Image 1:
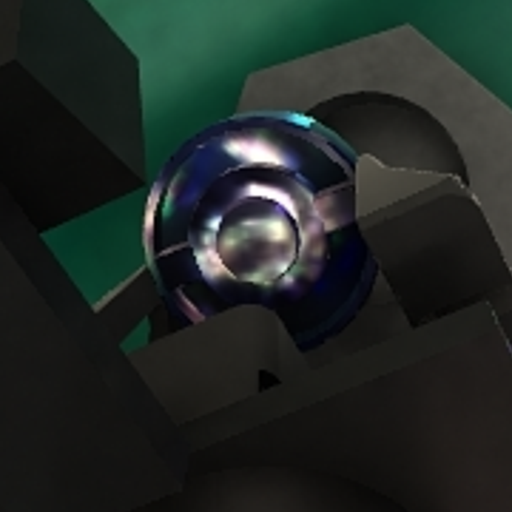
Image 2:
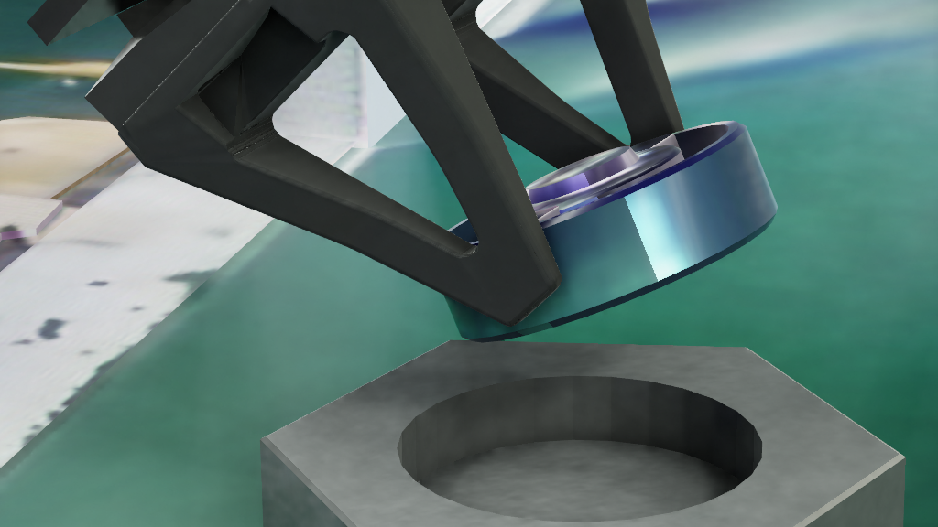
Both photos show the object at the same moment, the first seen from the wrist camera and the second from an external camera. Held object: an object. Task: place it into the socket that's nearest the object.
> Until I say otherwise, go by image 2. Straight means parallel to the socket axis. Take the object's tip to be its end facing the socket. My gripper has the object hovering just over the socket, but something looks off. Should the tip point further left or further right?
Further left.

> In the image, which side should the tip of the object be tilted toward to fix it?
Left

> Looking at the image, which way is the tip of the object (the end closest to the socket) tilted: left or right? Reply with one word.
right

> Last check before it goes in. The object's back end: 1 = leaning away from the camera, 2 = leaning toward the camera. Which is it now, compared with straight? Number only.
1

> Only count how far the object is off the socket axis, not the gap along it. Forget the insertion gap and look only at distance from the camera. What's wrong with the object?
Too far from the camera.

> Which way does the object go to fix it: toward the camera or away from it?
Toward the camera, 23.9 mm.

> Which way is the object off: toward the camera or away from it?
Away from the camera, 23.9 mm.

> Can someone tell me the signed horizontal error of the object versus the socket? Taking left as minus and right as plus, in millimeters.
+7.7 mm
